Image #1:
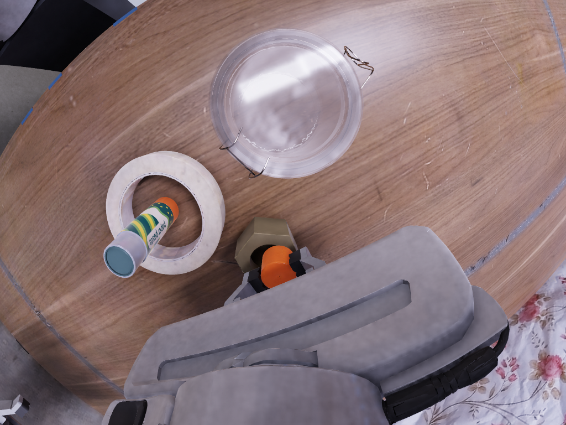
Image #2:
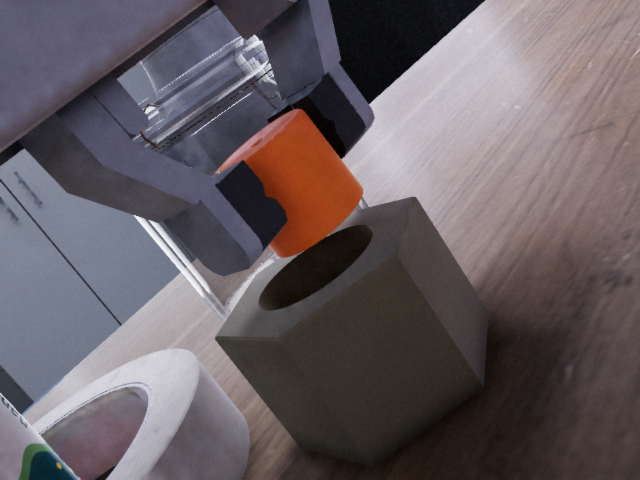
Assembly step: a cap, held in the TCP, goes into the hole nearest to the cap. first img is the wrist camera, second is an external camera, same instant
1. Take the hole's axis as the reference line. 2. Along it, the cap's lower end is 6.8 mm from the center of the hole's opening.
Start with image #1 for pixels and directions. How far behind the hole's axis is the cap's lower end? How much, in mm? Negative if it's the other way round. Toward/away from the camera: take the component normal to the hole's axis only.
-4.6
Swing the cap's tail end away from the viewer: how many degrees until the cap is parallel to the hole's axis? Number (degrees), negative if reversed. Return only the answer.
-1
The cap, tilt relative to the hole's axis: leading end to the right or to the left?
right
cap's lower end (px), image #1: (278, 259)
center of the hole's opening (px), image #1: (268, 261)
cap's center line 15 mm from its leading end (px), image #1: (278, 270)
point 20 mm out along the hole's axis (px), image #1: (269, 274)
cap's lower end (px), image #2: (319, 220)
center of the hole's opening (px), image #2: (314, 265)
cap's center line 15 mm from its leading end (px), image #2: (280, 173)
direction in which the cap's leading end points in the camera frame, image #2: [0.60, 0.74, 0.30]
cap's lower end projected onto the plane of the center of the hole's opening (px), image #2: (334, 242)
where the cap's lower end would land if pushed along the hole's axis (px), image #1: (278, 255)
